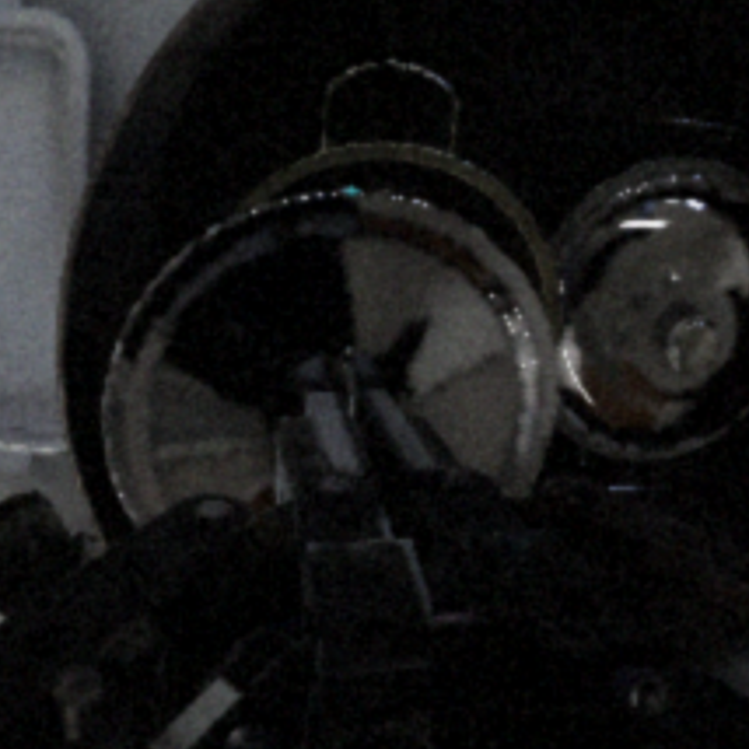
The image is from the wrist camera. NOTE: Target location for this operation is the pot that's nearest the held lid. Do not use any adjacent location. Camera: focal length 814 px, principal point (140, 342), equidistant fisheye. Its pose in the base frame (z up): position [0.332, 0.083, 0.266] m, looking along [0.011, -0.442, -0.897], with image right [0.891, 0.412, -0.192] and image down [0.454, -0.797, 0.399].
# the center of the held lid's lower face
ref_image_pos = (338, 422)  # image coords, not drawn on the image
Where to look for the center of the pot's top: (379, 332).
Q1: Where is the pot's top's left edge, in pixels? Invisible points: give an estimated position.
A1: (193, 356)
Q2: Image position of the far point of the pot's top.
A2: (395, 492)
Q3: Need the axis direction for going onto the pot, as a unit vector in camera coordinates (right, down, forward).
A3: [0.19, -0.40, 0.90]
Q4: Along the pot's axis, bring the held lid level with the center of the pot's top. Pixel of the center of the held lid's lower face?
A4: (334, 344)
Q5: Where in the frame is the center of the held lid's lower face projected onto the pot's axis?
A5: (393, 408)
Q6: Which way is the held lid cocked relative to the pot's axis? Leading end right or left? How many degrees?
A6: 9° left
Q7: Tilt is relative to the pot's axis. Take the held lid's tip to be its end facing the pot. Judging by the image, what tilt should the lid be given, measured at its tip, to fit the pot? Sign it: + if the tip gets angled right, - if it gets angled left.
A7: 9°
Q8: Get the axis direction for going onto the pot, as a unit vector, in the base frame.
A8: [0.00, 0.00, -1.00]
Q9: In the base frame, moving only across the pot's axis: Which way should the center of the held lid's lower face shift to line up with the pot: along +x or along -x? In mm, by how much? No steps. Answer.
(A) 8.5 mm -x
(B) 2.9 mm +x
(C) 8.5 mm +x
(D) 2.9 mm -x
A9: C
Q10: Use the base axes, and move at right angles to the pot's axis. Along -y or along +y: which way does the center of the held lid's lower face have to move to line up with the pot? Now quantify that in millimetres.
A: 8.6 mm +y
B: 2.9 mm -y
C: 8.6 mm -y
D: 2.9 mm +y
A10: A
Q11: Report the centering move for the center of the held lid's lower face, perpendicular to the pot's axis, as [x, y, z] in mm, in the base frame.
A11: [8.5, 8.6, 0.0]
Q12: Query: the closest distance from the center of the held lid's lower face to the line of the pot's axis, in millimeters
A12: 12.1
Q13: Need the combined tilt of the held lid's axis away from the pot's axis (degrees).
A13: 9
